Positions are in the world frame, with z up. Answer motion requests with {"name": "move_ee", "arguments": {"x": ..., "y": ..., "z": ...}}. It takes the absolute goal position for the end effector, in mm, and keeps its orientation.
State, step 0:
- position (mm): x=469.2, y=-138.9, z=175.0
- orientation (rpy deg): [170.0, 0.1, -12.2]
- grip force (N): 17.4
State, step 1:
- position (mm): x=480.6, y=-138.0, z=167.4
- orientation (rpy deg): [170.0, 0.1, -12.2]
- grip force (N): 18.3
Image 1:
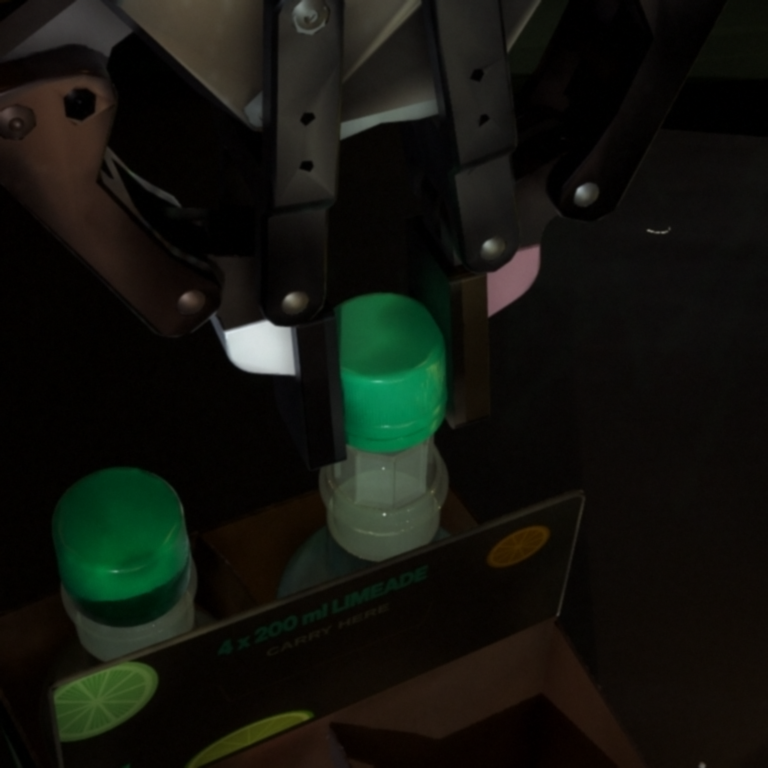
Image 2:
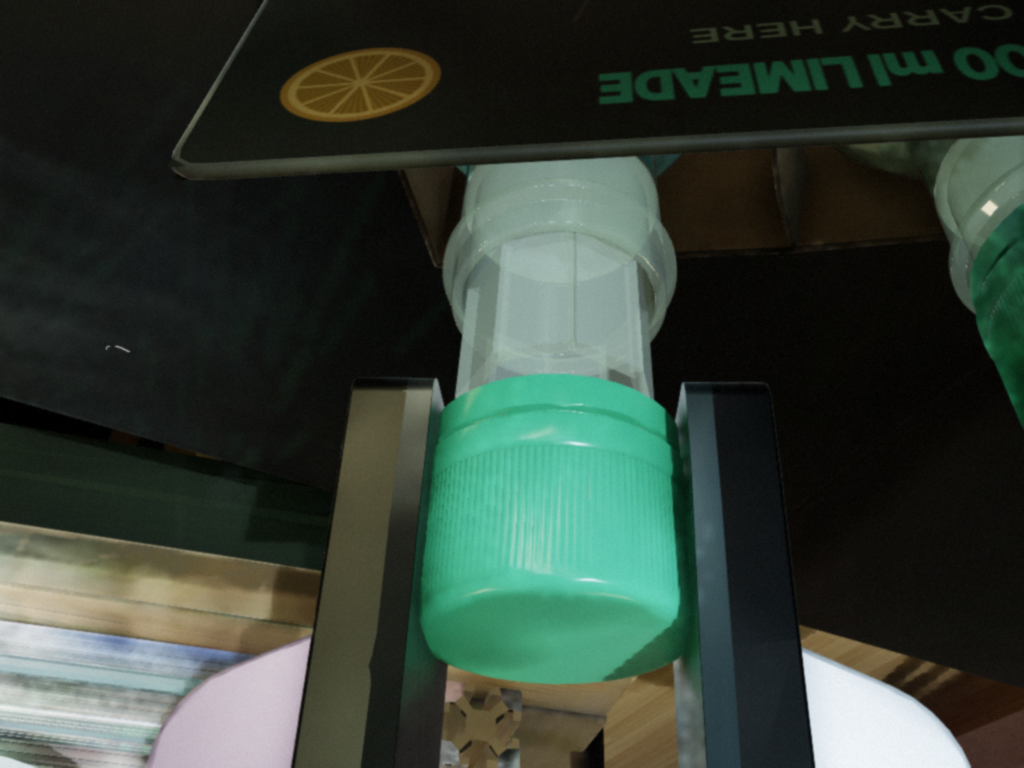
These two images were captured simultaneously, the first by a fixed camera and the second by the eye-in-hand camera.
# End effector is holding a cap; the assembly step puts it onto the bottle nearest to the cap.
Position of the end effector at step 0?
x=469.2, y=-138.9, z=175.0
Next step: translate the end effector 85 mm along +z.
{"name": "move_ee", "arguments": {"x": 480.6, "y": -138.0, "z": 252.4}}
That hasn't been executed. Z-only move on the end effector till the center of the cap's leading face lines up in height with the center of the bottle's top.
{"name": "move_ee", "arguments": {"x": 480.6, "y": -138.0, "z": 163.4}}
